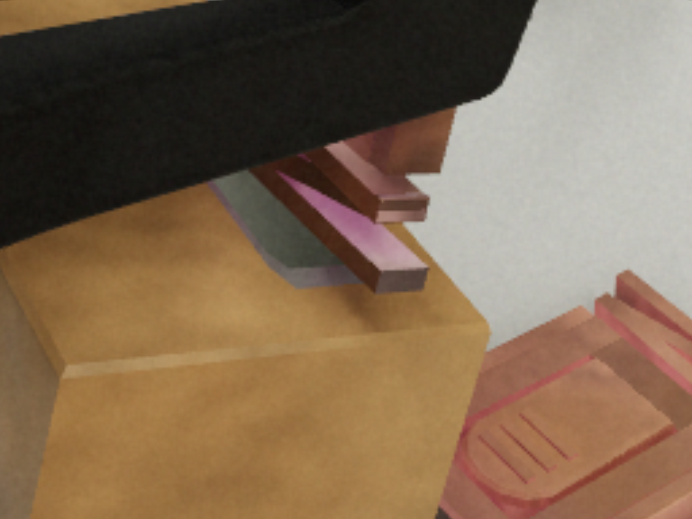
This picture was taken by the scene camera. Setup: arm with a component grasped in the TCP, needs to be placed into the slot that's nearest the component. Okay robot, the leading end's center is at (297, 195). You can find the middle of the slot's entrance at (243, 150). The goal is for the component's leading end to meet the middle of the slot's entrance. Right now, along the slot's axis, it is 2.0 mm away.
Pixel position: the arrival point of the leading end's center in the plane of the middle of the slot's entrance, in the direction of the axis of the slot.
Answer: (291, 218)
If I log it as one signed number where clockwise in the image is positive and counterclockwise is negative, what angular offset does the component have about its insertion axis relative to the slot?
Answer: -2°
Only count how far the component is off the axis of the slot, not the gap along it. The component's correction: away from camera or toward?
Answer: Away from the camera.
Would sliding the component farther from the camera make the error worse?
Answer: No
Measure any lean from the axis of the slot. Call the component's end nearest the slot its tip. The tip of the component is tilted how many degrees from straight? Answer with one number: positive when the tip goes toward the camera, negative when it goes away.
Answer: +5°
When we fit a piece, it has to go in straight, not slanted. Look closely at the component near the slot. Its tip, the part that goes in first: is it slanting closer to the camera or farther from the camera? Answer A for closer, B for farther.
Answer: A
